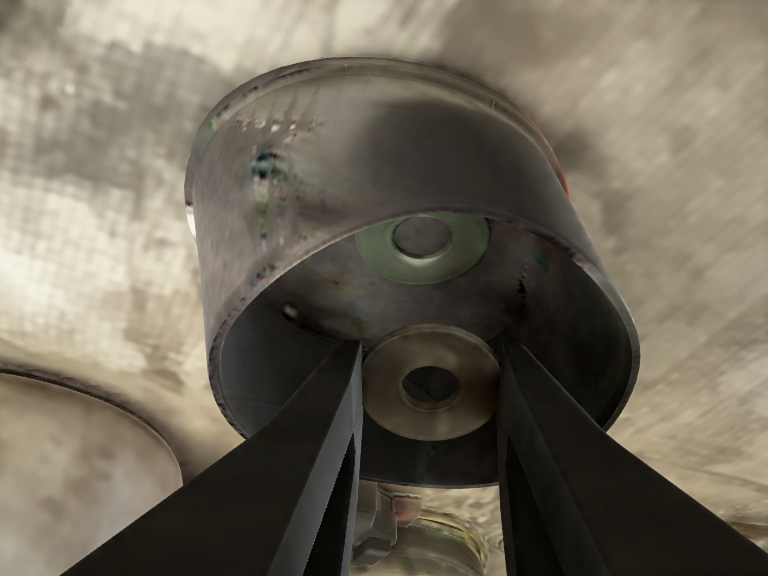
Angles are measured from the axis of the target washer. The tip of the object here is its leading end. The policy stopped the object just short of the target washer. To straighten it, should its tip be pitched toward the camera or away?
Its tip should be pitched toward the camera.
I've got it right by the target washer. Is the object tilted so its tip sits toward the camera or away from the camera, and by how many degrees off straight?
Tip away from the camera, 13°
